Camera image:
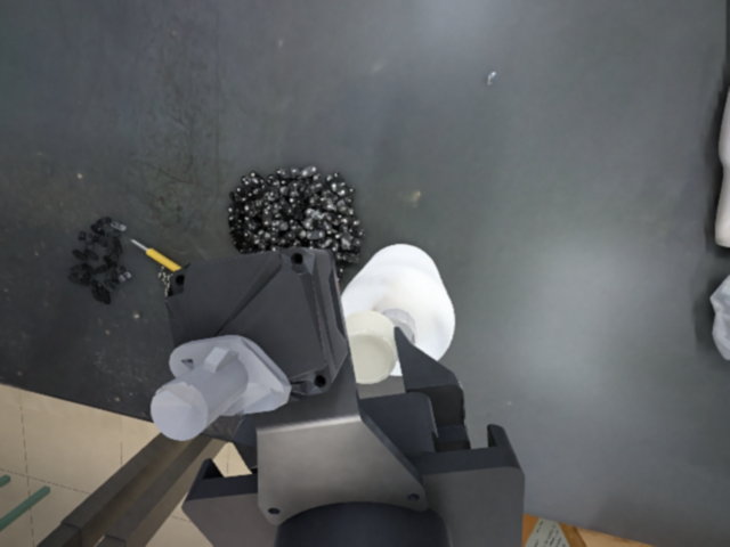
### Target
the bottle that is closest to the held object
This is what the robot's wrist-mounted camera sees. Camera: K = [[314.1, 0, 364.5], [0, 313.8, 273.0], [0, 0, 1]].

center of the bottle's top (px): (393, 339)
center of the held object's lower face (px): (367, 337)
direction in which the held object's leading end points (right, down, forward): [0.05, -0.29, 0.95]
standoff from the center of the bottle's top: 10.1 mm
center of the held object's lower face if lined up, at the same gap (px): (392, 346)
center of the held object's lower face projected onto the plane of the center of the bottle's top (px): (368, 331)
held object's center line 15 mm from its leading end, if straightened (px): (363, 347)
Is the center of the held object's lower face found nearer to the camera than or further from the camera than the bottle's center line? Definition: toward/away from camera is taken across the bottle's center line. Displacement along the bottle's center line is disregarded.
nearer
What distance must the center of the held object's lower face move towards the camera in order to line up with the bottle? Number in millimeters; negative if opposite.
-1.6
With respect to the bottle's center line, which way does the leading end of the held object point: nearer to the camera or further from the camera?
nearer
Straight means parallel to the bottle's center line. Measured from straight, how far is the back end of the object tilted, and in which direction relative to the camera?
5°, away from the camera
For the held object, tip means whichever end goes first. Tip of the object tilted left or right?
Left
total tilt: 8°
